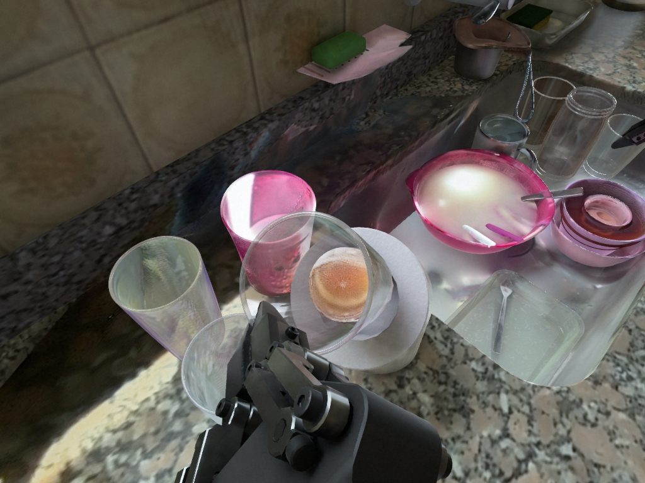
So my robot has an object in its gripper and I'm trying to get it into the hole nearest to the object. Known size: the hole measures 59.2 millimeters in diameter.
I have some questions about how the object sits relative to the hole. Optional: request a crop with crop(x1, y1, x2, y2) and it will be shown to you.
crop(240, 210, 460, 430)
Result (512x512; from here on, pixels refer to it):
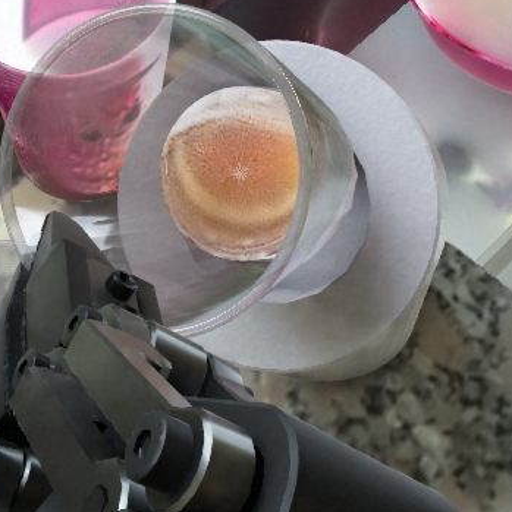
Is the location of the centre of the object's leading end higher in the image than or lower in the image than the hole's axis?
higher
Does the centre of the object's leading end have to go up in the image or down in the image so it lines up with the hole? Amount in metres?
down, 0.0082 m
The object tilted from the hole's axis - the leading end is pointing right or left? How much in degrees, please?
right, 2.4°
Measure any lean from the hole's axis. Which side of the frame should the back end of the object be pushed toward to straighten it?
Right
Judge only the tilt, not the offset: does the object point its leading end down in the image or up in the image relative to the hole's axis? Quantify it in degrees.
up, 0.7°
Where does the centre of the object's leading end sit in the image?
(270, 173)
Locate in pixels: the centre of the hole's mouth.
(270, 202)
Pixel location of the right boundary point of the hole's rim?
(370, 202)
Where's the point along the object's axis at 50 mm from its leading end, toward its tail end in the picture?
(214, 171)
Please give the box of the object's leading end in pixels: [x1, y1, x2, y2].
[189, 88, 357, 261]
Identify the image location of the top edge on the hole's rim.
(269, 103)
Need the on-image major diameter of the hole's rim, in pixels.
199 px
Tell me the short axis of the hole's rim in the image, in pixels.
191 px
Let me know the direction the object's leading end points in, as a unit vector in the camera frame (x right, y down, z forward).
[0.34, 0.11, 0.93]
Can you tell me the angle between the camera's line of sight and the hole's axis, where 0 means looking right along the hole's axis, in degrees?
12.8°
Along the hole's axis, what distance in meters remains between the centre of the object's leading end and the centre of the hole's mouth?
Hard to tell when looking along the axis: about 0.0090 to 0.0380 m. A side view would settle it.
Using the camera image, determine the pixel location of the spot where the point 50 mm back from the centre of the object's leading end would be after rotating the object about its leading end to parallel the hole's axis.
(223, 168)
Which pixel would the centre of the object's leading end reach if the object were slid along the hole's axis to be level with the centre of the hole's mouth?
(280, 174)
